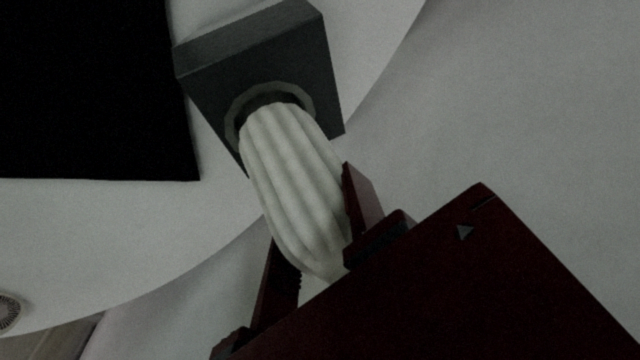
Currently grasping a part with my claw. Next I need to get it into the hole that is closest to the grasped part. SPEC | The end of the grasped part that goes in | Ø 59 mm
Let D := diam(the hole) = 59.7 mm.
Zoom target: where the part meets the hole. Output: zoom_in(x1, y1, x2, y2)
zoom_in(100, 10, 410, 320)
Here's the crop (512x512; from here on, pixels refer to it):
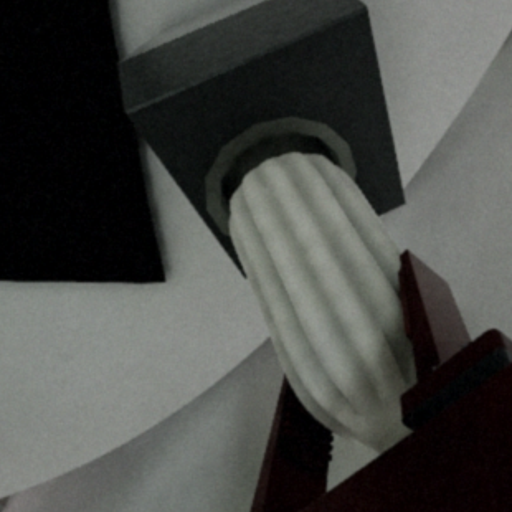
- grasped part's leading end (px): (283, 192)
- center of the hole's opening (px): (284, 189)
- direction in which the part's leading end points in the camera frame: [-0.45, -0.76, 0.46]
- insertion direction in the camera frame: [-0.39, -0.70, 0.60]
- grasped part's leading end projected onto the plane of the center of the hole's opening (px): (278, 183)
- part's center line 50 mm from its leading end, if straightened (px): (319, 267)

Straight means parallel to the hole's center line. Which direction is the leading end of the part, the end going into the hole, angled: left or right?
left

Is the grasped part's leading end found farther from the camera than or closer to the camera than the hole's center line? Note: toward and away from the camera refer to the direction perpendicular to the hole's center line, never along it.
closer

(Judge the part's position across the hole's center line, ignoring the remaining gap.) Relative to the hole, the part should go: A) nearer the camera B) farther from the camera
B

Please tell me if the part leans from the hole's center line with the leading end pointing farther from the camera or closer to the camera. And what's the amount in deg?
closer, 9°
